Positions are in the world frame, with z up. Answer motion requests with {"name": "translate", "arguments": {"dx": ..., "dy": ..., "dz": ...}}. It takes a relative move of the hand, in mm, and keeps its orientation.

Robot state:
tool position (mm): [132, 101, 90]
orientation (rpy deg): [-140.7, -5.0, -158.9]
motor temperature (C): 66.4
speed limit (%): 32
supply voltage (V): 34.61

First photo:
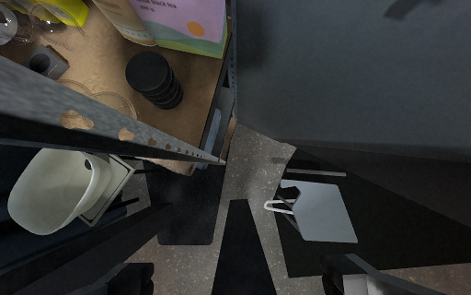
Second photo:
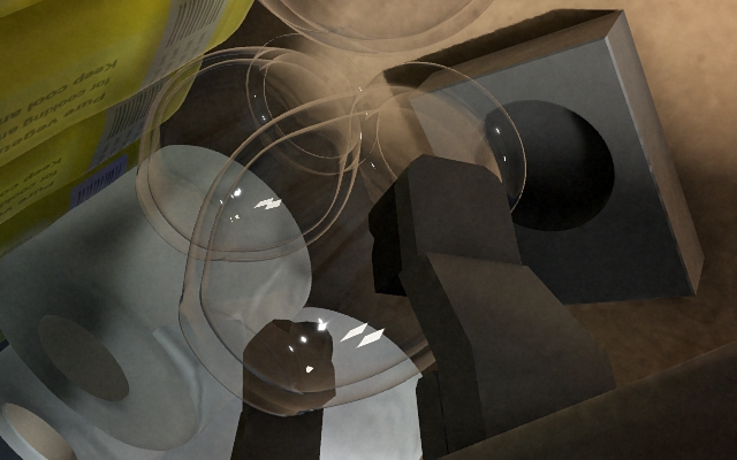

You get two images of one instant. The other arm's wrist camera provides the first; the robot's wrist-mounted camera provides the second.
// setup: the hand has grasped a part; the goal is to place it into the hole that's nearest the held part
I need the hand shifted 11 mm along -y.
{"name": "translate", "arguments": {"dx": 0, "dy": -11, "dz": 0}}
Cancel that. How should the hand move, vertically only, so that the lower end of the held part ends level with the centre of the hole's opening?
{"name": "translate", "arguments": {"dx": 0, "dy": 0, "dz": -52}}
